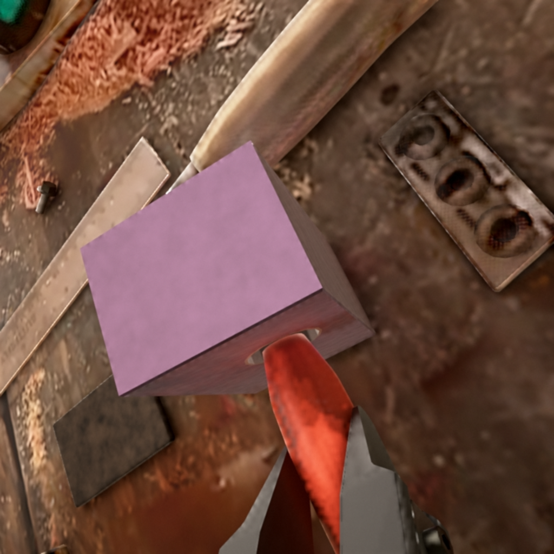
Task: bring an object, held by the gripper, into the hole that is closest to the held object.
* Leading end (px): (283, 344)
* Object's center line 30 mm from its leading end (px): (327, 441)
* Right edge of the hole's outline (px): (319, 331)
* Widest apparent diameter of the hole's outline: 77 px
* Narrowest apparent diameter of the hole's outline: 17 px
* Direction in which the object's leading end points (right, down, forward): [-0.40, -0.82, 0.41]
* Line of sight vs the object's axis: 74°
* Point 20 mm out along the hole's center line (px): (309, 407)

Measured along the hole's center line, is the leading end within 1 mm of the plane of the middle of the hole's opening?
Yes
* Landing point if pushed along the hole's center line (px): (282, 343)
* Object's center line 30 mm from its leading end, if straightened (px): (325, 442)

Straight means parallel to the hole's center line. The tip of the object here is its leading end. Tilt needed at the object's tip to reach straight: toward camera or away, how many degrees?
Toward, 3°

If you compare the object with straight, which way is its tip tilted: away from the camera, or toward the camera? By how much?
Away from the camera, 3 degrees

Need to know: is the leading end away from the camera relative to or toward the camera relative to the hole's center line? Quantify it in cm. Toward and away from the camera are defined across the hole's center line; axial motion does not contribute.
Toward, 0.52 cm

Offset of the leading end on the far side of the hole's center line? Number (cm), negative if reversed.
-0.52

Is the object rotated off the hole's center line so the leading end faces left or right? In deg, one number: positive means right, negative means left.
-1

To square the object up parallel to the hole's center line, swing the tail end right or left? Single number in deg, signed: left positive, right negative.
1
